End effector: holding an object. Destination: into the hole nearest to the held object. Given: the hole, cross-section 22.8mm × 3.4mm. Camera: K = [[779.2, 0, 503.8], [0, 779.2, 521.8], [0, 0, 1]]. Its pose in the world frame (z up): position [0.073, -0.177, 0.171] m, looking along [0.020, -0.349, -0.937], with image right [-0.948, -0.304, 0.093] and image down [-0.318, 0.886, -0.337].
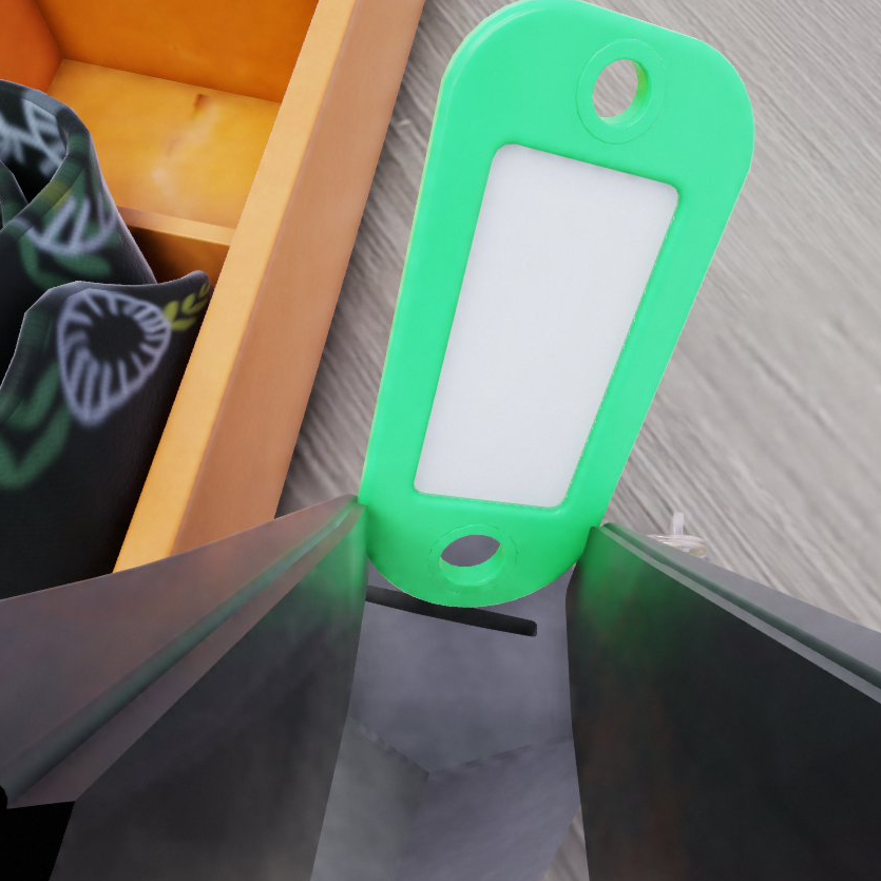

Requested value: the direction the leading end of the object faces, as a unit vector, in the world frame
[0.01, 0.58, -0.82]
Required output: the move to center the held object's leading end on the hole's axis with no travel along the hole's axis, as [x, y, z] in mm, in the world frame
[1.3, -12.4, -9.2]
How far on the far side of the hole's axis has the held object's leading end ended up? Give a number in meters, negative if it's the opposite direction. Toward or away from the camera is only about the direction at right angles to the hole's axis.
-0.016
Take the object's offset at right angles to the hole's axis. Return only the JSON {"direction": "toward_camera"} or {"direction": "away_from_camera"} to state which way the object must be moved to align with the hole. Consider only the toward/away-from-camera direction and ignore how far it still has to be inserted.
{"direction": "away_from_camera"}
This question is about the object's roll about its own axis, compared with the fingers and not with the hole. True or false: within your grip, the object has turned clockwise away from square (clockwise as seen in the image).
False
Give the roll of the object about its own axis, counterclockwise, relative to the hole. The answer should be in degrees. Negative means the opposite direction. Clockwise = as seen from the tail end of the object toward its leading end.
12
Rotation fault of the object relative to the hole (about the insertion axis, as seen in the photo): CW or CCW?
CCW
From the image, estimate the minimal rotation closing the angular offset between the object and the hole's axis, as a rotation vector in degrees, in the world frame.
[1, 1, 0]
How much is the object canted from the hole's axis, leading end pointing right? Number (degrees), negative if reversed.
-1
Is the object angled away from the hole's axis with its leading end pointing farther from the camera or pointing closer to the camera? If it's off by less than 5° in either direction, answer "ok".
ok
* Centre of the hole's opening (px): (449, 611)
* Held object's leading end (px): (454, 600)
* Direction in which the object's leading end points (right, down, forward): [-0.26, 0.78, 0.56]
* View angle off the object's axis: 49°
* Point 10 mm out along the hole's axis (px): (467, 548)
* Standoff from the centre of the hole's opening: 0.015 m
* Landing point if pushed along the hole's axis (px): (424, 702)
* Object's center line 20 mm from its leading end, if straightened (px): (507, 422)
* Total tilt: 2°
